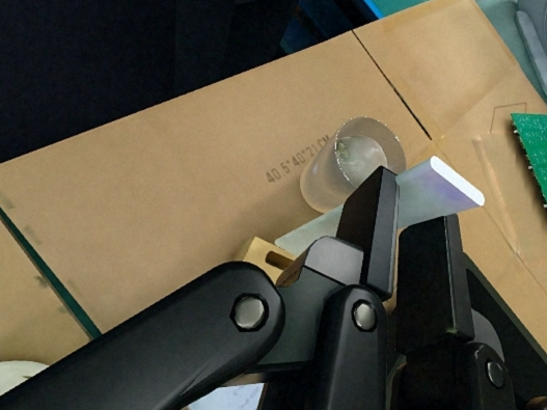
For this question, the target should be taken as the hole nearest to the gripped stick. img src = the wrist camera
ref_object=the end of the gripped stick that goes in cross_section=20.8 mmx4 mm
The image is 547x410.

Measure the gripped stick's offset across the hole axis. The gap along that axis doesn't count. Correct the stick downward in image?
Yes
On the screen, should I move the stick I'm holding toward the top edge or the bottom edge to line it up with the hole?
bottom
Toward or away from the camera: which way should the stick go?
Away from the camera
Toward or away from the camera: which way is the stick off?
Toward the camera
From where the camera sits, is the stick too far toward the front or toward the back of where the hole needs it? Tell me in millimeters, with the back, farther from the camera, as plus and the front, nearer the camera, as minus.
-3 mm
